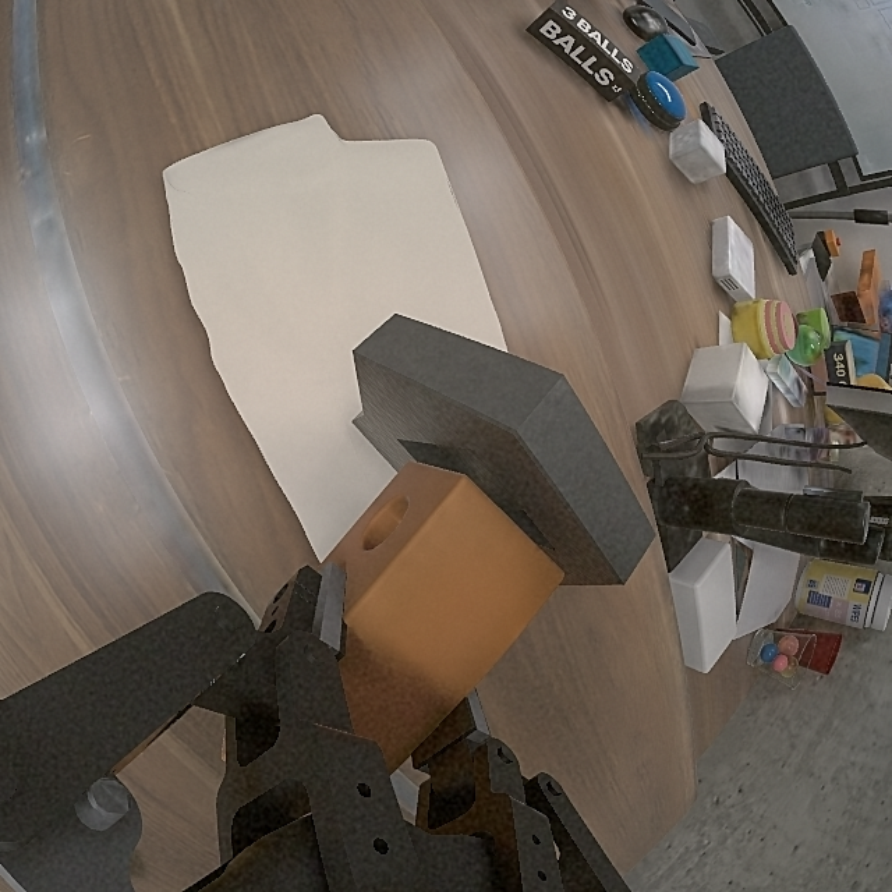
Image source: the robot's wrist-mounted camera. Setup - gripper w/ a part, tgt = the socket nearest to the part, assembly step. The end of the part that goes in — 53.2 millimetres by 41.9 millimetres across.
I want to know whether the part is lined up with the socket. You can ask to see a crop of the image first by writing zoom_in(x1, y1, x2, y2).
zoom_in(270, 310, 750, 790)
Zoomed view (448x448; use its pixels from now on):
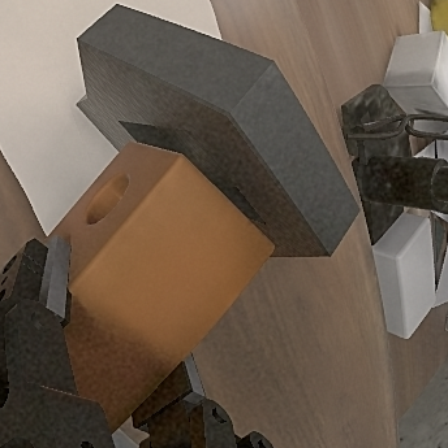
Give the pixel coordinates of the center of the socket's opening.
[185, 168]
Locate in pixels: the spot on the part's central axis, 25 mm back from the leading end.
[144, 246]
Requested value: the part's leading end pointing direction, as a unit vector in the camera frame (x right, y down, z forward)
[0.65, -0.73, 0.20]
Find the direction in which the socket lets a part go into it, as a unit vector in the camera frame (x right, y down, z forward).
[0.65, -0.70, 0.29]
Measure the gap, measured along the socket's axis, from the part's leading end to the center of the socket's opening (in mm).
5.6
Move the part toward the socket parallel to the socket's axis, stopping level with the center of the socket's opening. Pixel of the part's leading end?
[206, 174]
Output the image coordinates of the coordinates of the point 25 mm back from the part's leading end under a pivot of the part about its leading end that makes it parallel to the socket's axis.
[144, 245]
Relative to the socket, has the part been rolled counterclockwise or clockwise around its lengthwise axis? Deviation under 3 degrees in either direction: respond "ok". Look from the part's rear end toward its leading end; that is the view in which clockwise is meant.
Counterclockwise
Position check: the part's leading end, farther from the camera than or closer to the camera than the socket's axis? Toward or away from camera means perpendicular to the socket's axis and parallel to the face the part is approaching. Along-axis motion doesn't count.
Closer
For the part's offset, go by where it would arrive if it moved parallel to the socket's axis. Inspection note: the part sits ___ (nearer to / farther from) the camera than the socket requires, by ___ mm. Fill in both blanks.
Nearer to, 11.3 mm
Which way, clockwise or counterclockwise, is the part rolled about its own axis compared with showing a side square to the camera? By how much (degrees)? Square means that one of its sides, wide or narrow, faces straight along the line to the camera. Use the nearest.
25 degrees clockwise
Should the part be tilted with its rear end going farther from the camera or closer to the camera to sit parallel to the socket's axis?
Closer
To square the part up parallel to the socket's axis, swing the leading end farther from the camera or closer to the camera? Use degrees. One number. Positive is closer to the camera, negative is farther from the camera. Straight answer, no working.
-5
